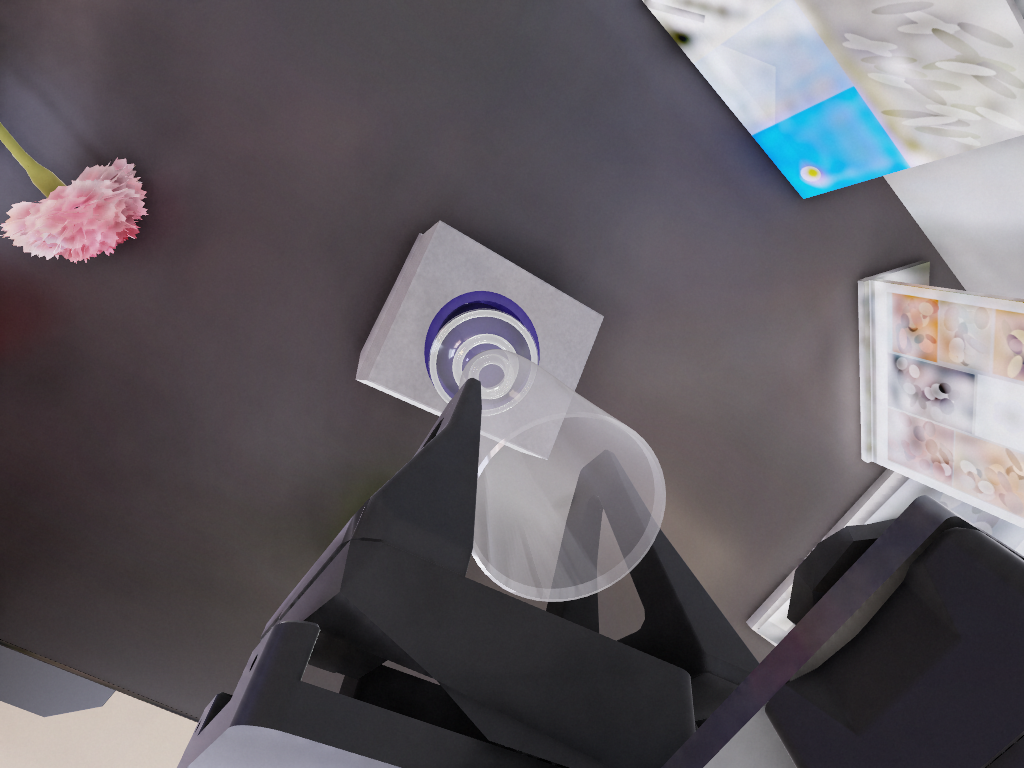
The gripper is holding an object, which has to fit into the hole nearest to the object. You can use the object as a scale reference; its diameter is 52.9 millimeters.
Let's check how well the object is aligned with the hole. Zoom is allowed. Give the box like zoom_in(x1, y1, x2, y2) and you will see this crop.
zoom_in(340, 70, 900, 630)
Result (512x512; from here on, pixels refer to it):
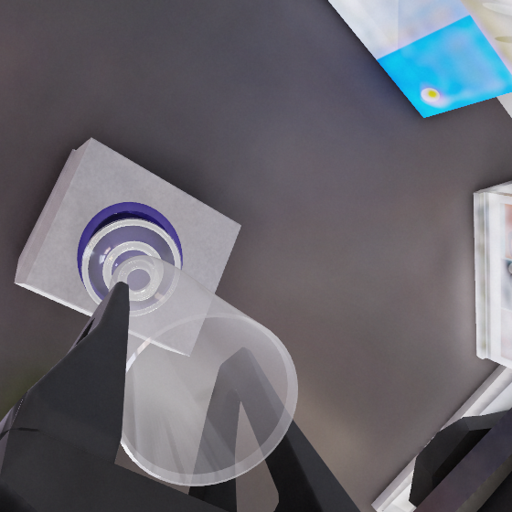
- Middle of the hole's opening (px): (132, 258)
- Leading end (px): (131, 268)
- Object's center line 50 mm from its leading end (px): (147, 294)
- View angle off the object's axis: 15 deg
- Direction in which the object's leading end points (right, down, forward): [-0.18, -0.26, 0.95]
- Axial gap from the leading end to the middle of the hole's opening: 1.8 cm
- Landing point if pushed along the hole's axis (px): (120, 268)

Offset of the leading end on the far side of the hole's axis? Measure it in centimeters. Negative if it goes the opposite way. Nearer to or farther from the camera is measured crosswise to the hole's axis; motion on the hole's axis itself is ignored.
-0.8

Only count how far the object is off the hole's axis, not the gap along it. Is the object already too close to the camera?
Yes

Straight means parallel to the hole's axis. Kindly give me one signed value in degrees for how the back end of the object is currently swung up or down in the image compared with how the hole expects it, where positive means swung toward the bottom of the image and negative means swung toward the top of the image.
+13°

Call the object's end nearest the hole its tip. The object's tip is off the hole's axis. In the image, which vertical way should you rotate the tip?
Down

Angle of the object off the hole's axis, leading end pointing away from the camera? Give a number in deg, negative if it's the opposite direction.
14
